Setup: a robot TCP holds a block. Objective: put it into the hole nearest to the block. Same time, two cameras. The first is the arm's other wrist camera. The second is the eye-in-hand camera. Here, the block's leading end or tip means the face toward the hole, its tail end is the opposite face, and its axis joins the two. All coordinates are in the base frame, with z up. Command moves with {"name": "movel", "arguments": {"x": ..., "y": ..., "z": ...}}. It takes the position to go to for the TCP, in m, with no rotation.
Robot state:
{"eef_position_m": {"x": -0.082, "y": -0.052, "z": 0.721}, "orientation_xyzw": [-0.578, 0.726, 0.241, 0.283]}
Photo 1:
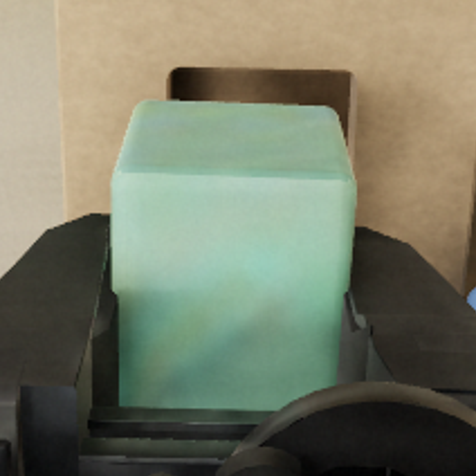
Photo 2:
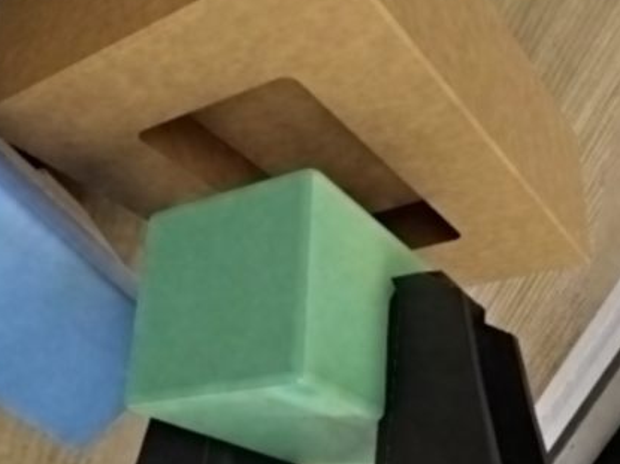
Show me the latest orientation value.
[-0.578, 0.726, 0.241, 0.283]
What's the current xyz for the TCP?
{"x": -0.082, "y": -0.052, "z": 0.721}
